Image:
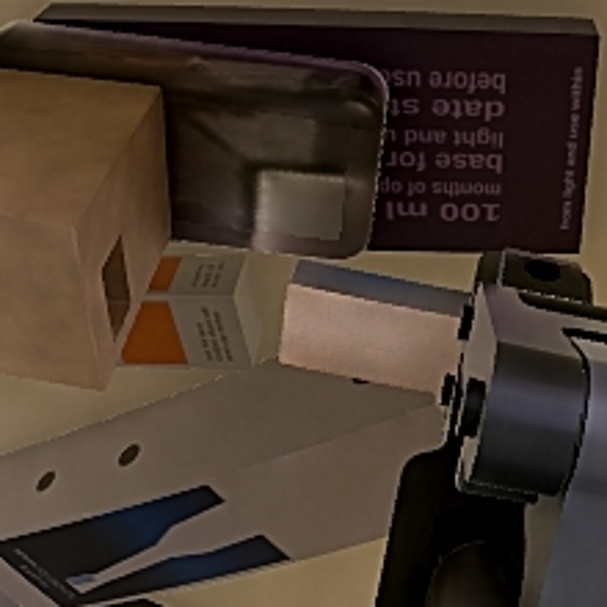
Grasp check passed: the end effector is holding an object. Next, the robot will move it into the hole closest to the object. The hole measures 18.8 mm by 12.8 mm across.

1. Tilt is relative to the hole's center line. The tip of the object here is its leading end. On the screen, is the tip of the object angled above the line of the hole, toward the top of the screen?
Yes

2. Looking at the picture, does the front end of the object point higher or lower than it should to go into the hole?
higher
